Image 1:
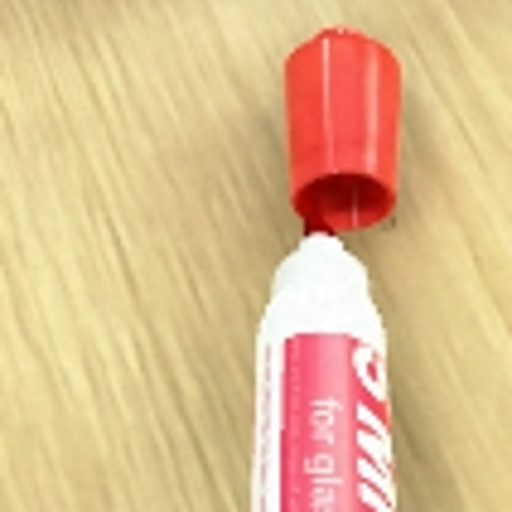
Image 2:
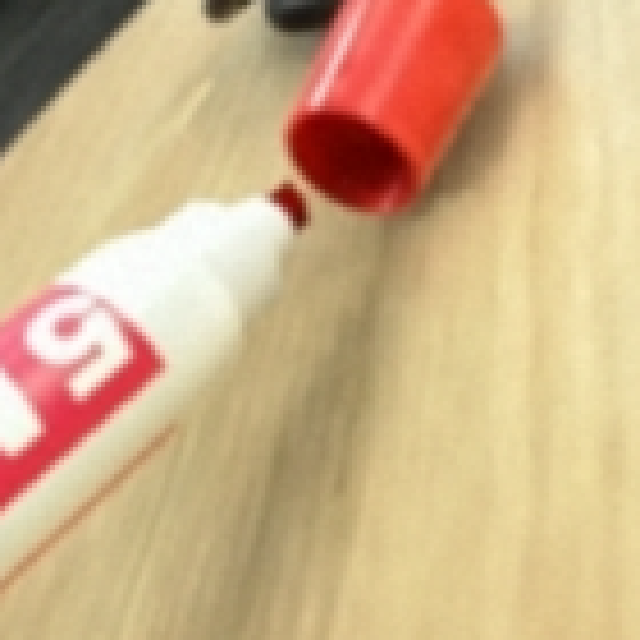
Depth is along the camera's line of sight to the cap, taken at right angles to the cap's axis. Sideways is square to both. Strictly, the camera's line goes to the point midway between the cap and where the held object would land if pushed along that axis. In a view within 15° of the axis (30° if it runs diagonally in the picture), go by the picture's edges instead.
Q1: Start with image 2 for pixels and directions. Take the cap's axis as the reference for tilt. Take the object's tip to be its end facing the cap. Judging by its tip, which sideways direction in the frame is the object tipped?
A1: Right
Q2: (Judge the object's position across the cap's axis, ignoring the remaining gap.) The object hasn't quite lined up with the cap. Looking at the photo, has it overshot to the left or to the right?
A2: It has overshot to the left.
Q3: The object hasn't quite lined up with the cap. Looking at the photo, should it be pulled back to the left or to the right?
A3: It should be pulled back to the right.
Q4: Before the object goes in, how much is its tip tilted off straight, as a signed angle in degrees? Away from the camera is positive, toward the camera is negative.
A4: +6°
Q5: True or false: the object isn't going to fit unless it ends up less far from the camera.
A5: True
